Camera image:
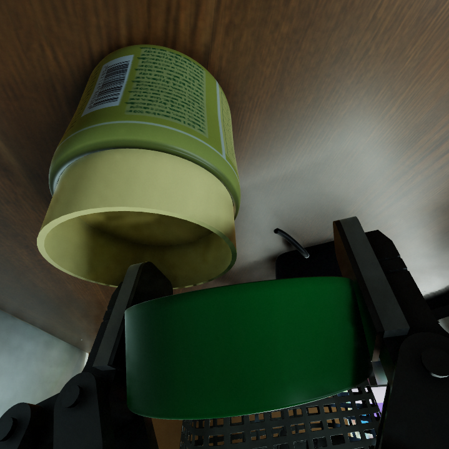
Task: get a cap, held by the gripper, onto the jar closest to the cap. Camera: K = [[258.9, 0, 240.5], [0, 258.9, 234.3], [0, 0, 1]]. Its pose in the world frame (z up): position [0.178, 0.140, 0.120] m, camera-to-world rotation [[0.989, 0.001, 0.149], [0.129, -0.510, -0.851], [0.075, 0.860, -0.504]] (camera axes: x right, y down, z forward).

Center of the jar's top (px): (147, 260)
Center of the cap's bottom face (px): (240, 300)
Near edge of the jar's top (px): (128, 206)
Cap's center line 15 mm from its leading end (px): (247, 350)
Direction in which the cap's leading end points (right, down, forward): [-0.13, -0.93, 0.33]
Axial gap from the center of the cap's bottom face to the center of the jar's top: 15.4 mm
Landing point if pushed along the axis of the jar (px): (237, 257)
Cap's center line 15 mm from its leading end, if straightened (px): (244, 350)
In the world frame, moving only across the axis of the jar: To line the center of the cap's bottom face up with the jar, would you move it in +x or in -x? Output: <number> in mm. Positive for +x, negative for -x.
-31.0
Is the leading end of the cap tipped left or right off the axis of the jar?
Left
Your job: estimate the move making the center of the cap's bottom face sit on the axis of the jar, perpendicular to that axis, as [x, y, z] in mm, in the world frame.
[-31.0, -2.1, 0.0]
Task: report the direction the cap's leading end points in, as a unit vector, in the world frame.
[-0.08, 0.17, -0.98]
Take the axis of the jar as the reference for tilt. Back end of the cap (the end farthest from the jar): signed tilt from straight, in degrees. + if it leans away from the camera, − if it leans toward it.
10°
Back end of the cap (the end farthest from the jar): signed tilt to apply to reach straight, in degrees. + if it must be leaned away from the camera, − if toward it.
-10°
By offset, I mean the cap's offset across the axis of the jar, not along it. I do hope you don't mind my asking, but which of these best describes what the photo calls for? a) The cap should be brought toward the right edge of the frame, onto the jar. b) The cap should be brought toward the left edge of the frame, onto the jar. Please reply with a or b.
b
